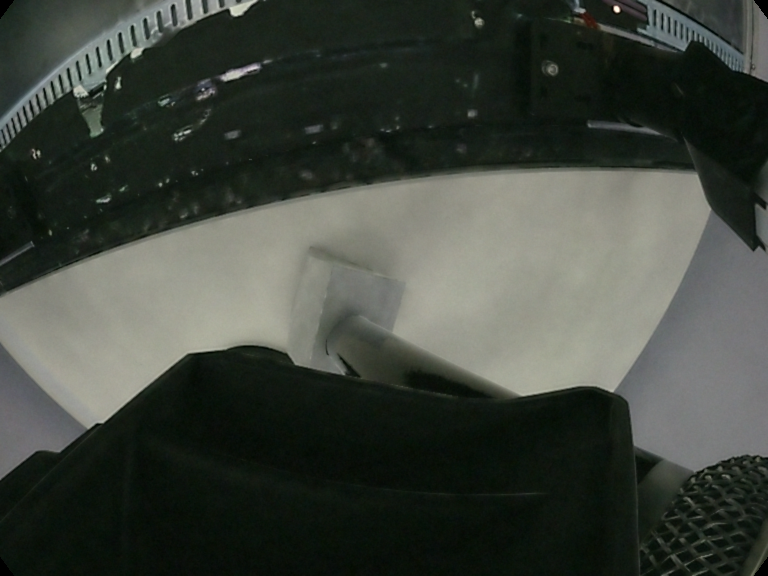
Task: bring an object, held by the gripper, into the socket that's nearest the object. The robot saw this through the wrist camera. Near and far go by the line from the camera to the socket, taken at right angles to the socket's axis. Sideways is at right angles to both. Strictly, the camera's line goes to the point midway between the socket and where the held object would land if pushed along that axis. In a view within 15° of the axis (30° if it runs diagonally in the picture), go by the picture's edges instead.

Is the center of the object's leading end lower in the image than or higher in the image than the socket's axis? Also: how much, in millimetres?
0 mm

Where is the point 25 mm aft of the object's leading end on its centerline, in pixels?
(364, 351)

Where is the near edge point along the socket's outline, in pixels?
(332, 327)

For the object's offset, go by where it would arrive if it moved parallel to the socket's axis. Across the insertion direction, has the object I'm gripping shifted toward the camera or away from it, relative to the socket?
It has shifted toward the camera.

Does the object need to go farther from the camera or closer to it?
Farther from the camera, by 4 mm.

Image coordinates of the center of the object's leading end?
(352, 342)

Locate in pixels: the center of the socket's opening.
(352, 342)

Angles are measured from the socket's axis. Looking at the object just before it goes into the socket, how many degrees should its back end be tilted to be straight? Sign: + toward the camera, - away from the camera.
-15°
